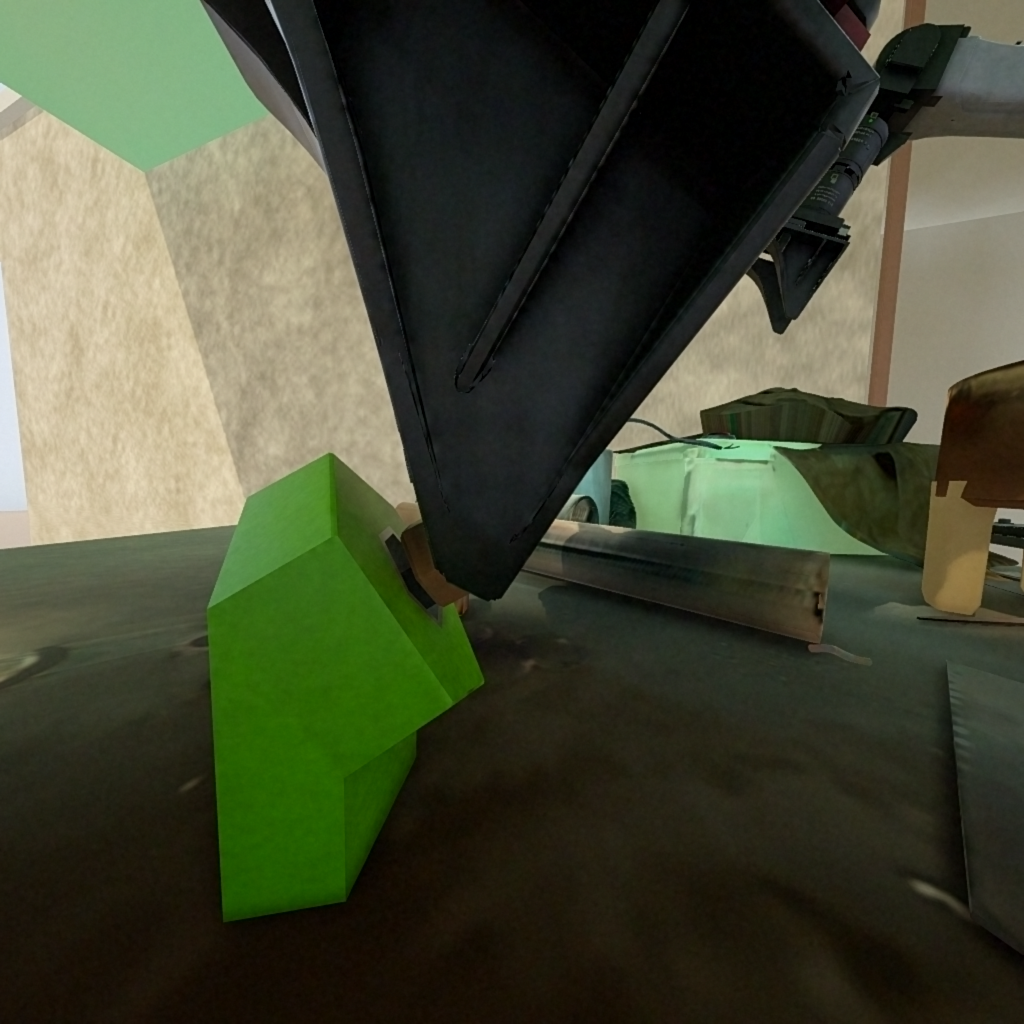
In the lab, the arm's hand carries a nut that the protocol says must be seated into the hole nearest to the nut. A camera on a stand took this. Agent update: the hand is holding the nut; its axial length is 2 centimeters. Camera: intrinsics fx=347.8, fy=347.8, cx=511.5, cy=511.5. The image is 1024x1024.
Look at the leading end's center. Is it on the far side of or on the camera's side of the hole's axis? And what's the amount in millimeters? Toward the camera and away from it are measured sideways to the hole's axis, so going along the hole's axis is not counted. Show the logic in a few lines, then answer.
Leading end at (421, 566), hole at (414, 574)
Gap along the axis ≈ 2.5 mm
Pushed straight in, it lands at (410, 572)
Its miss has a component of 1.9 px towards the camera
Scale that way ≈ 1.08 px/mm
Offset = 1.9 / 1.08 = 1.8 mm
Answer: 1.8 mm to the camera's side
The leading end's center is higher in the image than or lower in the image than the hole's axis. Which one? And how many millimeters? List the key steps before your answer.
Leading end at (421, 566), hole at (414, 574)
Gap along the axis ≈ 2.5 mm
Pushed straight in, it lands at (410, 572)
Its miss has a component of 3.5 px up in the image
Scale that way ≈ 4.87 px/mm
Offset = 3.5 / 4.87 = 0.7 mm
Answer: 0.7 mm higher
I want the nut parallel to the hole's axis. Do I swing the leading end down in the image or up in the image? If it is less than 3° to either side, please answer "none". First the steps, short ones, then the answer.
Leading end at (421, 566)
10 mm back along its center line: (465, 543)
If it were straight, that would be at (463, 540)
The difference has a component of 3.7 px down in the image
At about 4.85 px/mm, that's 3.7 / 4.85 = 0.8 mm
Its back end leans asin(0.8 / 10) = 5° that way, so its leading end points up in the image
Answer: Down
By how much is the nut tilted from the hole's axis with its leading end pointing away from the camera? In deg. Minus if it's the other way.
3
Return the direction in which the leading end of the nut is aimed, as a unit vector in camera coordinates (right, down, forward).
[-0.89, 0.45, -0.06]
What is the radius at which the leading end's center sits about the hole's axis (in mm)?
1.9
